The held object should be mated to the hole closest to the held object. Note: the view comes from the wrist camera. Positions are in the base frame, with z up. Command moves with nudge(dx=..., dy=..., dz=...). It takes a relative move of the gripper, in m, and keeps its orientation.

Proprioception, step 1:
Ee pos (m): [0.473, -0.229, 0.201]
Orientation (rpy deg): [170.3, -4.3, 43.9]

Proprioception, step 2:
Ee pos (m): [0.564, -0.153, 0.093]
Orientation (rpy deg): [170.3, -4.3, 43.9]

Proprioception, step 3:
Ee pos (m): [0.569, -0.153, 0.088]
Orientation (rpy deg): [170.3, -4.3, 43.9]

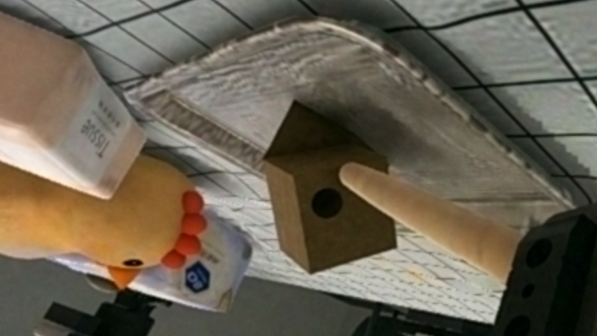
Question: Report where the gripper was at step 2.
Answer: [0.564, -0.153, 0.093]
